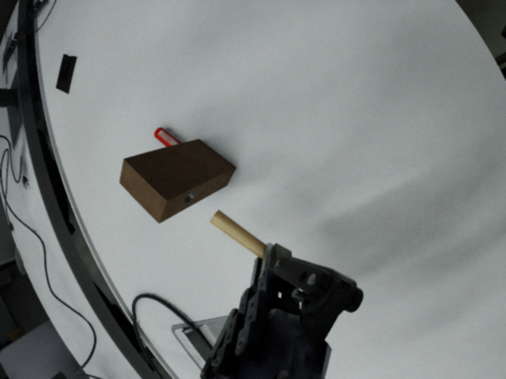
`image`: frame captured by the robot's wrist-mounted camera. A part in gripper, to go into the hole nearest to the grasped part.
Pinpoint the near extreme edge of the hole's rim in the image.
(186, 196)

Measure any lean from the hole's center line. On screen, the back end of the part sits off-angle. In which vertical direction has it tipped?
Up

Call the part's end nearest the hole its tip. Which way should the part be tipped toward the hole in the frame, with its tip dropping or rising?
rising

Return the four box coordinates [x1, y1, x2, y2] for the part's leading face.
[209, 209, 219, 222]

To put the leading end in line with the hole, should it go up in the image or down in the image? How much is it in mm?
Down, 3.1 mm

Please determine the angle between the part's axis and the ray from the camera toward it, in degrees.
82°

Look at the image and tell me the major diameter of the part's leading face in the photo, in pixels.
16 px

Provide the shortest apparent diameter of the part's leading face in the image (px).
2 px

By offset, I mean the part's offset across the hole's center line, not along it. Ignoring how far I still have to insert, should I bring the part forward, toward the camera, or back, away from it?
I should bring it back.

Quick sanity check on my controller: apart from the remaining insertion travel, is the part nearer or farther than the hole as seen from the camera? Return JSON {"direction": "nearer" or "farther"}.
{"direction": "nearer"}

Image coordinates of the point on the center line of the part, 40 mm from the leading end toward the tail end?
(254, 244)

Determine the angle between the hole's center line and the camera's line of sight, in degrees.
69°

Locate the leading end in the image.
(214, 216)

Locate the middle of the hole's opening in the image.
(188, 198)

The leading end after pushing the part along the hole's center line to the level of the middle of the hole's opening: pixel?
(188, 193)

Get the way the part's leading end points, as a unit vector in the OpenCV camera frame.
[-0.81, -0.58, 0.08]

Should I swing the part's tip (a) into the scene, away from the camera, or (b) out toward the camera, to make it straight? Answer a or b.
a
